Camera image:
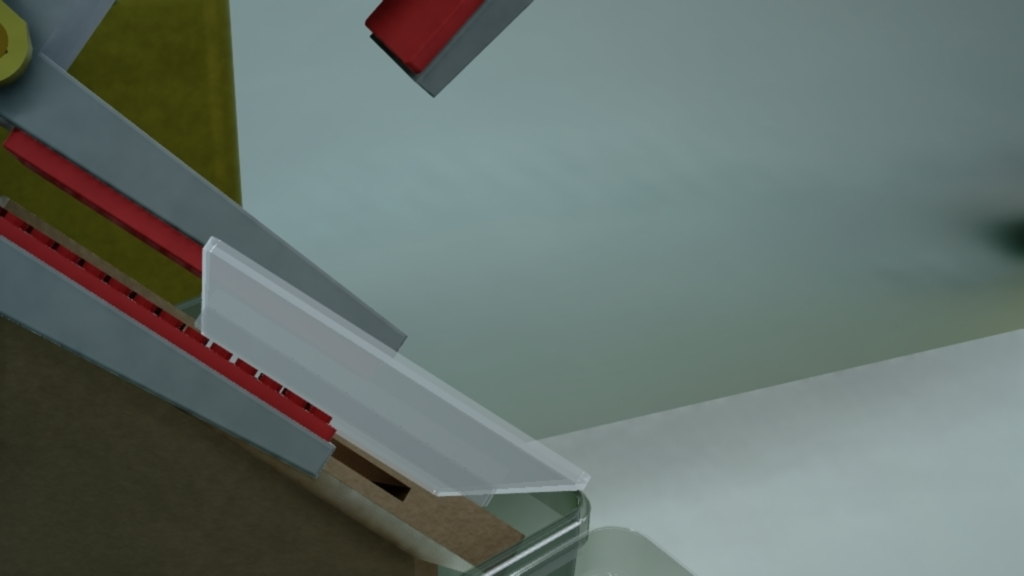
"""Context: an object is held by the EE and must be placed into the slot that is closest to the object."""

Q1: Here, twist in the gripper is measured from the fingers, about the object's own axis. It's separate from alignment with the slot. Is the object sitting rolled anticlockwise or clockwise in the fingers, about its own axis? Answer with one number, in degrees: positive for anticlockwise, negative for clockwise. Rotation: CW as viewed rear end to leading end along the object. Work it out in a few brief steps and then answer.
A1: Across its leading end, its midline runs from (203, 344) to (439, 492)
Square in the fingers, that would run from (204, 344) to (438, 493)
So it's rolled about 0°
Answer: 0

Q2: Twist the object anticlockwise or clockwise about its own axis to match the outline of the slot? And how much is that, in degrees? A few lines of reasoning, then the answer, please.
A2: Across its leading end, its midline runs from (203, 344) to (439, 492)
Matched to the slot, that would run from (202, 345) to (439, 491)
So it's rolled about 1° clockwise
Answer: 1° anticlockwise

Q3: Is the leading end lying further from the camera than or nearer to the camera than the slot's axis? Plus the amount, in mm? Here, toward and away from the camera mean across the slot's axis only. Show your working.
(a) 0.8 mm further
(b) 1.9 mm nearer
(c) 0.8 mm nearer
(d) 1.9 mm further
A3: Leading end at (322, 419), slot at (296, 423)
Gap along the axis ≈ 8.8 mm
Pushed straight in, it lands at (307, 418)
Its miss has a component of 10.6 px further from the camera
Scale that way ≈ 5.47 px/mm
Offset = 10.6 / 5.47 = 1.9 mm
Answer: d

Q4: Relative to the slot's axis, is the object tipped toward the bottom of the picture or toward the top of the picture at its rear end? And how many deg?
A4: 3° up

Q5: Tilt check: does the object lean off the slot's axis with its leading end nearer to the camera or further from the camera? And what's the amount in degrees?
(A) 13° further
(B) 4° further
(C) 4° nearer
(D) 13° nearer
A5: A

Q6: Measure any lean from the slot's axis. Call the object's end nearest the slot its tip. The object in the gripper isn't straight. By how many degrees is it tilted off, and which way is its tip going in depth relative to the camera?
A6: 13°, tip away from the camera

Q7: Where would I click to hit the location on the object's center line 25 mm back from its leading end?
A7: (334, 410)

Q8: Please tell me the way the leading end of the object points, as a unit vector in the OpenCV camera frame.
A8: [-0.19, 0.13, 0.97]

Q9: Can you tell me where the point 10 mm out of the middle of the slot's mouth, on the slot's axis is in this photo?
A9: (312, 425)

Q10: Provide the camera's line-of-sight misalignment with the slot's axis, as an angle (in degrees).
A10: 16
